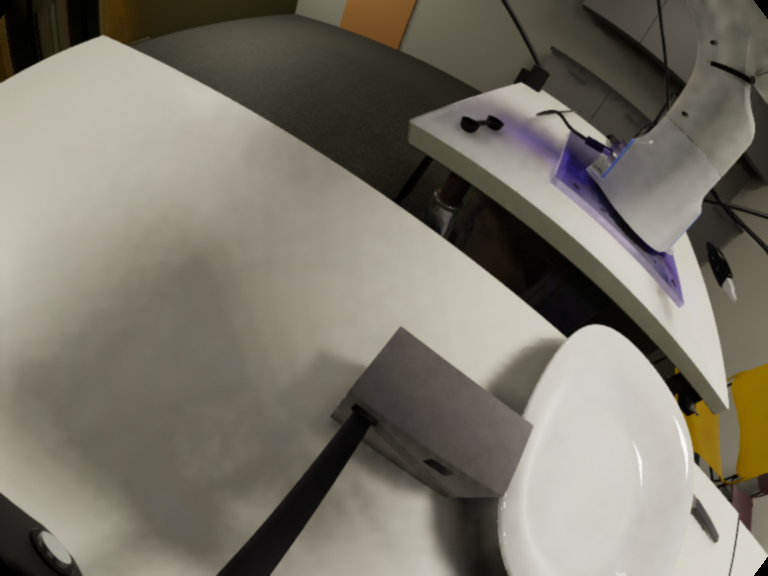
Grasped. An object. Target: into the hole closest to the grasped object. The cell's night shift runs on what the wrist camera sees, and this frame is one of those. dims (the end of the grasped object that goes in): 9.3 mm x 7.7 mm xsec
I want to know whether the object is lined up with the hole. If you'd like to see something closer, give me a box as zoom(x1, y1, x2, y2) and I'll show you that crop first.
zoom(280, 370, 410, 500)
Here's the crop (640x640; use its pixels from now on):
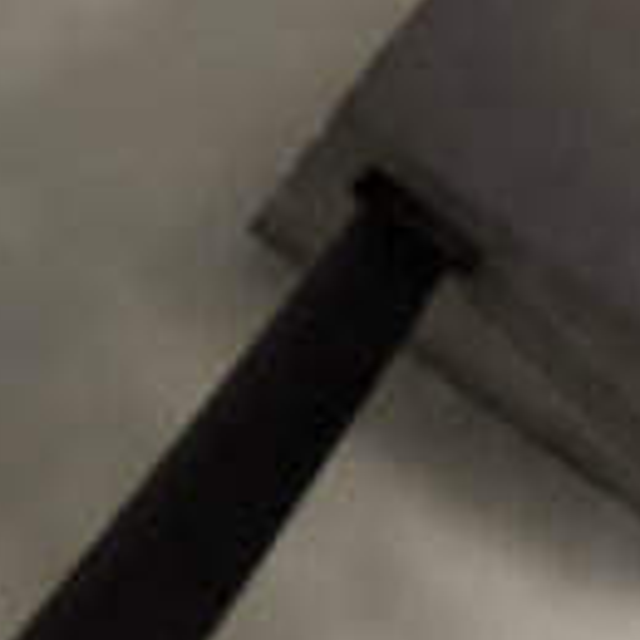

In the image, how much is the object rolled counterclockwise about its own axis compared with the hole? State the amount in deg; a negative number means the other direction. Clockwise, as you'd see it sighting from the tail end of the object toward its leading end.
5

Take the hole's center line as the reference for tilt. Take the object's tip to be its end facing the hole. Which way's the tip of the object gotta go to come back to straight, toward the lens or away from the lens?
Toward

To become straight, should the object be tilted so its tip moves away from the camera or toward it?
It should be tilted so its tip moves toward the camera.

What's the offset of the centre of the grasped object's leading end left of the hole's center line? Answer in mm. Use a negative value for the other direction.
0.4

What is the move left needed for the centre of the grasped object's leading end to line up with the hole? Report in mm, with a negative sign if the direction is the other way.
-0.4

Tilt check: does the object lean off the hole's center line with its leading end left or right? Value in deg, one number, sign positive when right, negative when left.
-2

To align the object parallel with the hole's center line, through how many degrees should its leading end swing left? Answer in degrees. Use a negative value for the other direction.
-2
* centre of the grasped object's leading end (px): [396, 247]
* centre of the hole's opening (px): [420, 224]
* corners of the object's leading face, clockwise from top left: [366, 191], [460, 253], [425, 300], [335, 240]
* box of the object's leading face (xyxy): [335, 191, 460, 300]
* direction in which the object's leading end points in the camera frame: [0.39, -0.35, 0.85]
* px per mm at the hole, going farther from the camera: 3.6
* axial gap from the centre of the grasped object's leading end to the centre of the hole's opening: 3.3 mm
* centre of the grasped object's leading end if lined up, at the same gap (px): [396, 255]
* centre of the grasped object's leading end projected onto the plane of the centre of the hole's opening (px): [420, 216]
